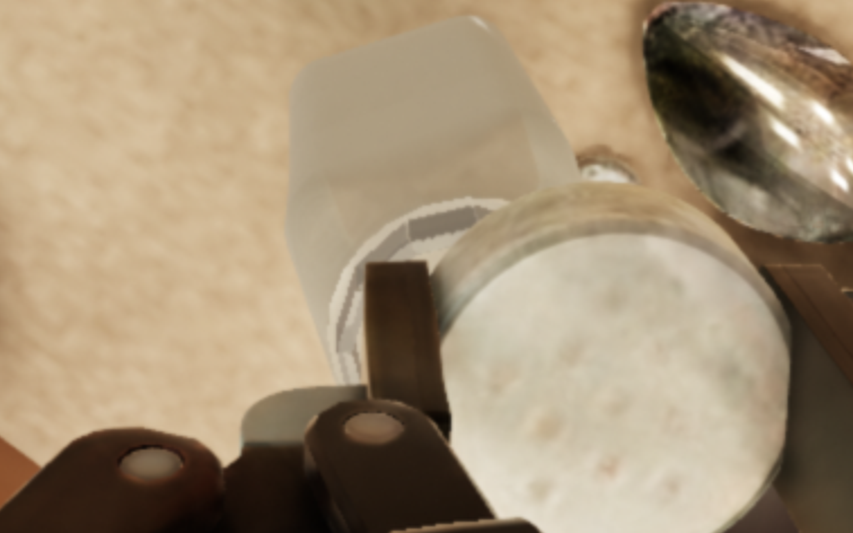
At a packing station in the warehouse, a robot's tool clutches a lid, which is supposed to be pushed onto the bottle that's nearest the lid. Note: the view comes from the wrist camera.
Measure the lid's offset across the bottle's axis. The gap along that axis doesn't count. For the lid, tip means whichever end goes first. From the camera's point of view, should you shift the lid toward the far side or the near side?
The far side
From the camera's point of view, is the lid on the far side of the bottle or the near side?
The near side
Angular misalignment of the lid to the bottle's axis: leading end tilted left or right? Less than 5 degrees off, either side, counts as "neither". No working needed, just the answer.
neither
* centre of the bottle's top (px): (472, 355)
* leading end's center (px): (584, 347)
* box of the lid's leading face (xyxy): [405, 177, 764, 504]
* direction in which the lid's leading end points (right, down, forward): [-0.01, -0.30, 0.95]
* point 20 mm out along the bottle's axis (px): (488, 423)
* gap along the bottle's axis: 23.2 mm
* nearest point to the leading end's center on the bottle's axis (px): (490, 435)
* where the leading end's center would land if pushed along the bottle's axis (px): (555, 275)
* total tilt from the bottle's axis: 1 degree
